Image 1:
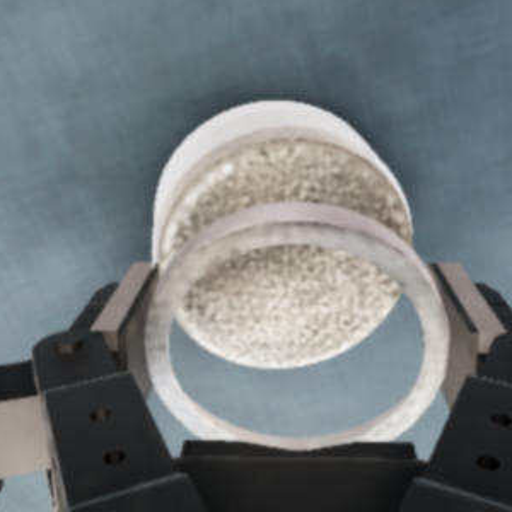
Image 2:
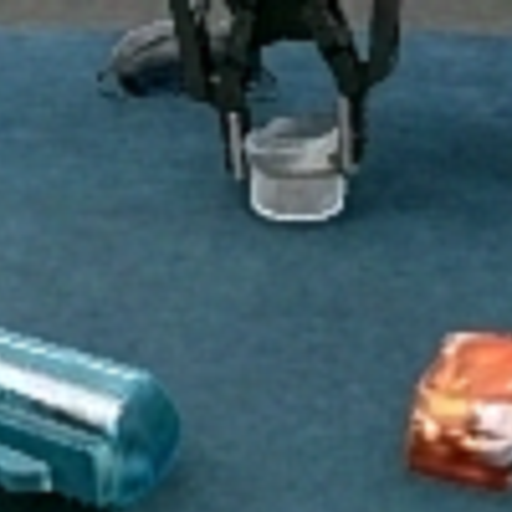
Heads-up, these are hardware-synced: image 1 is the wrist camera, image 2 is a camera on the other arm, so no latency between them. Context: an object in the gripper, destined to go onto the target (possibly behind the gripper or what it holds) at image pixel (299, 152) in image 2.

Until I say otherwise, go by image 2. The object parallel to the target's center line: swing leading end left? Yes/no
Yes
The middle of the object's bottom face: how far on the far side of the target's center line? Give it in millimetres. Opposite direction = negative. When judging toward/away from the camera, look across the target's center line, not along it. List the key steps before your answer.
Image 2: leading end at (294, 147), target at (299, 152)
Image 1: leading end at (295, 332), target at (289, 265)
Let g be the gap along the axis, d the offset away from image 2's camera, and s the offset to the right in image 2
s ≈ -3.0 mm
In image 2 it looks 2.7 mm out along the axis: 0.95 g + 0.3 d = 2.7
In image 1 it looks 13.9 mm out along the axis: 0.51 g - 0.86 d + 0.01 s = 13.9
Solving: g = 6.7 mm, d = -12.2 mm
Answer: -12.2
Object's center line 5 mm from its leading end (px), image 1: (295, 347)
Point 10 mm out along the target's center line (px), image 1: (296, 289)
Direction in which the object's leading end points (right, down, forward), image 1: [0.03, -0.41, 0.91]
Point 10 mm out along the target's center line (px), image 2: (300, 133)
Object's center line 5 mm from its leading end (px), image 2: (293, 137)
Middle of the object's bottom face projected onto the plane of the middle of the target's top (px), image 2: (294, 159)
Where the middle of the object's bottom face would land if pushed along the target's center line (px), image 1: (290, 314)
